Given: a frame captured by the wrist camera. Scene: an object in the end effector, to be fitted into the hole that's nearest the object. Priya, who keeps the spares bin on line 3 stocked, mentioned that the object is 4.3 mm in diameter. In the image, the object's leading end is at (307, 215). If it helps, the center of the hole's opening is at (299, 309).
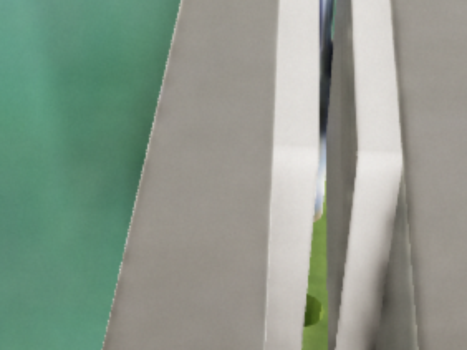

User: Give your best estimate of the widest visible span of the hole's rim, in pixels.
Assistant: 50 px
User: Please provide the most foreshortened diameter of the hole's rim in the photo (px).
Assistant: 33 px
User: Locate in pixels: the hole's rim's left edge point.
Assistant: (274, 305)
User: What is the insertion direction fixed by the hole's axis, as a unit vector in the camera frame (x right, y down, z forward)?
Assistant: [-0.15, 0.86, 0.49]
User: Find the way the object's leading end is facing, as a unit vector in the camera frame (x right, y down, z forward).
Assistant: [-0.08, 0.85, 0.52]
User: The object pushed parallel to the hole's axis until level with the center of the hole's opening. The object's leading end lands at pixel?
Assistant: (294, 297)
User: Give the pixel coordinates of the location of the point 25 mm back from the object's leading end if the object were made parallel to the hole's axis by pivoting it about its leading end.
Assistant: (340, 8)
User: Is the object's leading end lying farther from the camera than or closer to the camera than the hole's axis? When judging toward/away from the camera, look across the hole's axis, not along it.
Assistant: farther
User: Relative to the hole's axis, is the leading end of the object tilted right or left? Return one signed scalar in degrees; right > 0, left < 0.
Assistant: 4
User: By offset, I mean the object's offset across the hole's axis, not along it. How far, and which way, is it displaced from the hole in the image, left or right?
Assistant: 1 mm left
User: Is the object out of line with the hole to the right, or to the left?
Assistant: left
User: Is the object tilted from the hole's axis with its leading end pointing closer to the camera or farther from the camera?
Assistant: farther
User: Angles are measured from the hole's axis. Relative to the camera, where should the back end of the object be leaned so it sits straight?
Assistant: Away from the camera
